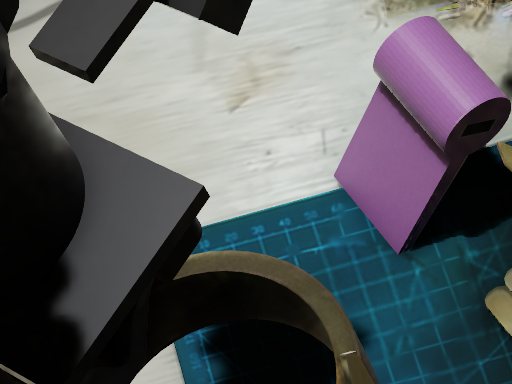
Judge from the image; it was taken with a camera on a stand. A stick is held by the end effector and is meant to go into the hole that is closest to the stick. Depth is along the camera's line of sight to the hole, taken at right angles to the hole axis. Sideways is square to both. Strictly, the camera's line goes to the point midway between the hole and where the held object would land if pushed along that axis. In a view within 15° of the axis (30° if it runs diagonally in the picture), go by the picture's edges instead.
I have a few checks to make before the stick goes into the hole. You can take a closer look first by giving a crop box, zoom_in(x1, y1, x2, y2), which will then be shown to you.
zoom_in(412, 80, 512, 180)
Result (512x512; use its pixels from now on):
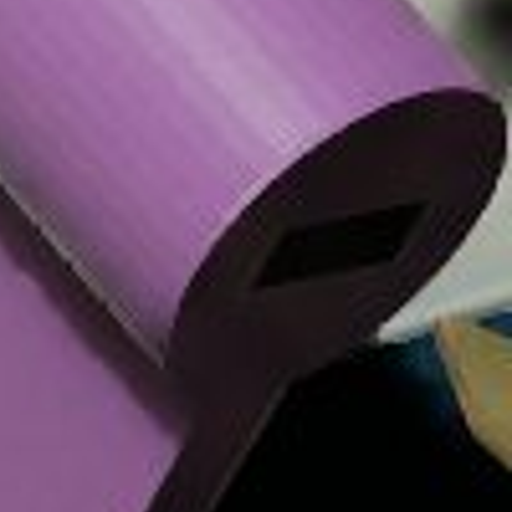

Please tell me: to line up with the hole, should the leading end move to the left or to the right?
Left

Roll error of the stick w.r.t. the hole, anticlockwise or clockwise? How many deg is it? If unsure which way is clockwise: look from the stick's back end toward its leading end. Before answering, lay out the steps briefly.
Across its leading end, its midline runs from [437, 334] to [442, 315]
Matched to the hole, that would run from [435, 334] to [444, 314]
So it's rolled about 11° anticlockwise
So: Anticlockwise, 11°

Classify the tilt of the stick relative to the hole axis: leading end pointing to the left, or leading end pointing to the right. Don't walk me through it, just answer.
Left

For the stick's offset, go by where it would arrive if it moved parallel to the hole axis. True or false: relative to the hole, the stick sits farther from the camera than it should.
False

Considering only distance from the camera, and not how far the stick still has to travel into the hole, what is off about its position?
It is too close to the camera

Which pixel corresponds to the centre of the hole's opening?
[339, 245]

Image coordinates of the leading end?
[440, 324]

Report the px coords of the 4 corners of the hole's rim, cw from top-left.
[284, 229], [429, 199], [392, 260], [248, 291]

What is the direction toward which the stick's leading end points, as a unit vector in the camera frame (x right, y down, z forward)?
[-0.59, -0.59, 0.54]

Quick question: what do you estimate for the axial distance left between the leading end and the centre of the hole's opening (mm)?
10.0 mm

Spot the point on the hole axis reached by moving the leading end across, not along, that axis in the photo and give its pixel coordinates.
[429, 346]
